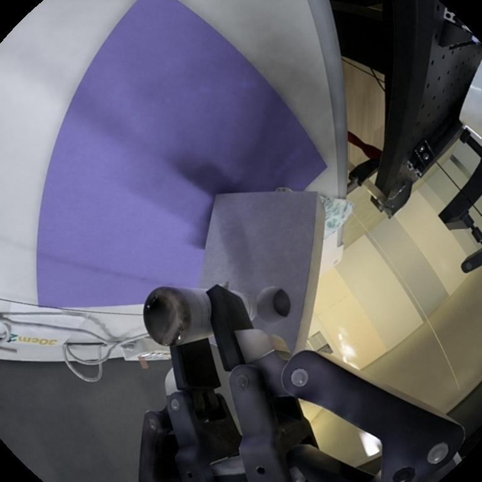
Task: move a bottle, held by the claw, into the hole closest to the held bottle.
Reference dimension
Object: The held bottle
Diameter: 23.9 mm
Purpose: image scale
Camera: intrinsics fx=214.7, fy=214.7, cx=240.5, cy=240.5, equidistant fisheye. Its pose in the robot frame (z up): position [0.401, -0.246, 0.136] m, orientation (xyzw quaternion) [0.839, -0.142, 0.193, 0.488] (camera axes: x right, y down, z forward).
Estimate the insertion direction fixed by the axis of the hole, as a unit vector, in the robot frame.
[0.50, -0.87, 0.00]
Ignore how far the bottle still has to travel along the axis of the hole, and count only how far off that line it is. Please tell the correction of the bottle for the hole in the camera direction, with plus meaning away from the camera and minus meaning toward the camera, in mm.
-15.4 mm
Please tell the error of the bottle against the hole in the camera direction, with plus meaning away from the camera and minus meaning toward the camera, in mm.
+15.4 mm
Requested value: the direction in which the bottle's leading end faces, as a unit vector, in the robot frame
[0.43, -0.90, -0.04]
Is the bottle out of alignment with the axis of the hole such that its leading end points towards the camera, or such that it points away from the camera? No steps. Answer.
Away
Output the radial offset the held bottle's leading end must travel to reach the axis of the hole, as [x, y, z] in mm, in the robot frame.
[12.0, 6.9, 6.8]
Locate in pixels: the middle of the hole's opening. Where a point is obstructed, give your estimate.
(272, 304)
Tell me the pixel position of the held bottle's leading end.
(243, 308)
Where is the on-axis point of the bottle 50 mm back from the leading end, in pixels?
(201, 313)
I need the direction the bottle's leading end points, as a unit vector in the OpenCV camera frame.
[0.41, 0.23, 0.88]
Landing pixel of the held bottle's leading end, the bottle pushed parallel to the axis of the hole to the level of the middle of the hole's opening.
(253, 306)
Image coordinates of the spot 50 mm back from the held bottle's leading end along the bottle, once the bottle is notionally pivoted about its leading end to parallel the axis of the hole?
(194, 313)
